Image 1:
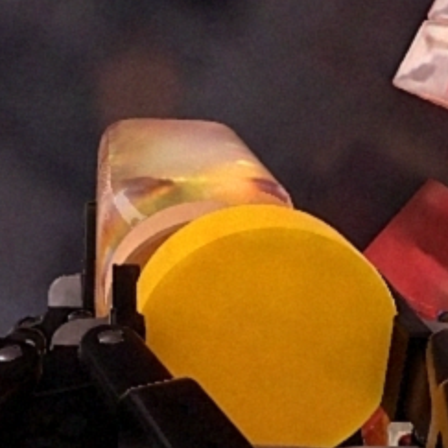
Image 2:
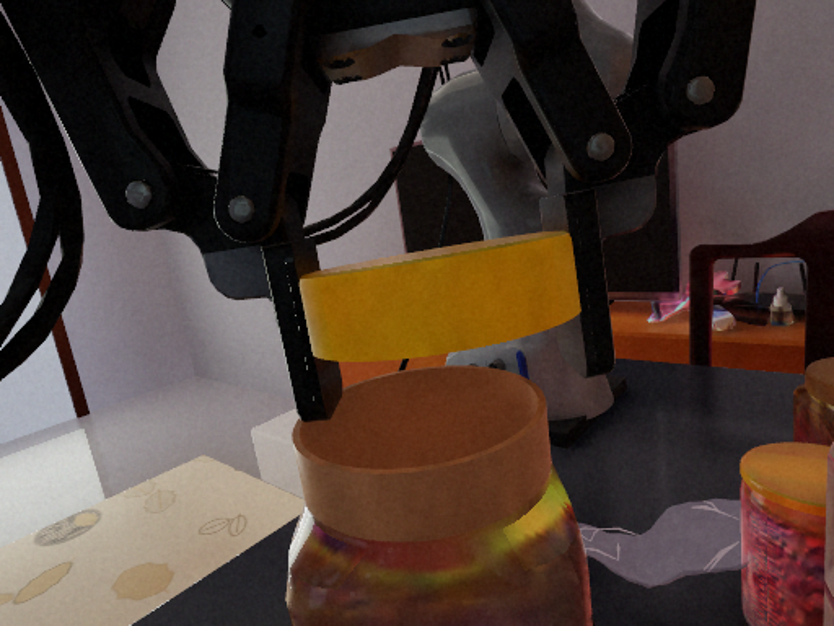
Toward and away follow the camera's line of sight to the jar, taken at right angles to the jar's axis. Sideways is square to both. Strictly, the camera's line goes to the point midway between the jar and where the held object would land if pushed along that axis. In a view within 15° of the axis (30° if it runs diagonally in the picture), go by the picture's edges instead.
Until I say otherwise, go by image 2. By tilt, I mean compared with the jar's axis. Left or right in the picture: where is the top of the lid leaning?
Left
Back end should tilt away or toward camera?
toward
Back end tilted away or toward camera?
away
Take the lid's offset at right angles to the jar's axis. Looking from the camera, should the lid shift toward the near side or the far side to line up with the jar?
Near side
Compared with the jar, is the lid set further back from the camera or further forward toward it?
Further back
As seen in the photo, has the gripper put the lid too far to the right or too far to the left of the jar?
It has put it too far to the right.
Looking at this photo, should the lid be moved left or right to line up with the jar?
It should be moved left.
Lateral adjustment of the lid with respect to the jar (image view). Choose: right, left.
Left
